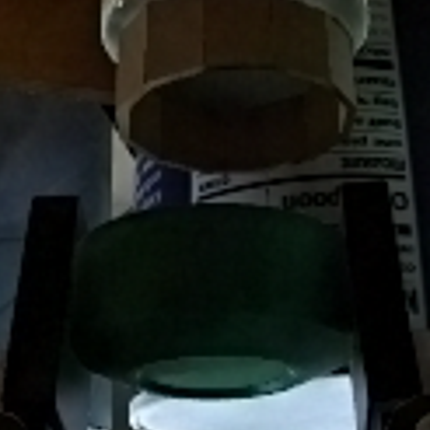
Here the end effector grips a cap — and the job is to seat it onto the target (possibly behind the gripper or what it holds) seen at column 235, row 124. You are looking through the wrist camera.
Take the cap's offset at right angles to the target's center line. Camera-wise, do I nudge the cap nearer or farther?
nearer
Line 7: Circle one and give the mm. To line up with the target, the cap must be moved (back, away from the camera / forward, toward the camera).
Forward, toward the camera, 10 mm
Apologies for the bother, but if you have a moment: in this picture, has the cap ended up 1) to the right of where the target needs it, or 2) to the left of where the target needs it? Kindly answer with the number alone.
2
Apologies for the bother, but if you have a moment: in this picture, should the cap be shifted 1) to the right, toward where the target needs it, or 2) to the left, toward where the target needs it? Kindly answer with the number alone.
1
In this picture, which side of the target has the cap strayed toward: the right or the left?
It has strayed toward the left.
